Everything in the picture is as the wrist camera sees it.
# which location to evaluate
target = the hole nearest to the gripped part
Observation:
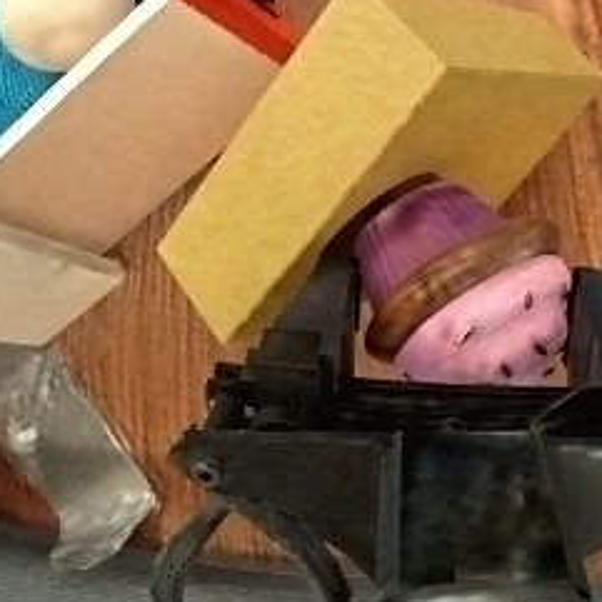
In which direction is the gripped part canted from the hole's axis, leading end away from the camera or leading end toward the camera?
Away
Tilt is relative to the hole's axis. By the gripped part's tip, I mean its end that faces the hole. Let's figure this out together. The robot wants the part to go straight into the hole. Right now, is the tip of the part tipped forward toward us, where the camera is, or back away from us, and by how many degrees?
Back away from us, 3 degrees.
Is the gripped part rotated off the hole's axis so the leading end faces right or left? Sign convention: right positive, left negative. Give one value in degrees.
+8
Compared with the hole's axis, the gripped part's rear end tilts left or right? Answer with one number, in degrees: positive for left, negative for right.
+8
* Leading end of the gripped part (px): x=407, y=218
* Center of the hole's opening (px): x=379, y=229
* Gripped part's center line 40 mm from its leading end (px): x=501, y=352
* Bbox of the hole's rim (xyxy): [312, 172, 442, 283]
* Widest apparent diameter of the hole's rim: 163 px
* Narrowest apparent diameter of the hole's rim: 50 px
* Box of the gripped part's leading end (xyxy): [351, 177, 461, 256]
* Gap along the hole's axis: 2.3 mm
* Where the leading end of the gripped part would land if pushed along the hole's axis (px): x=401, y=211
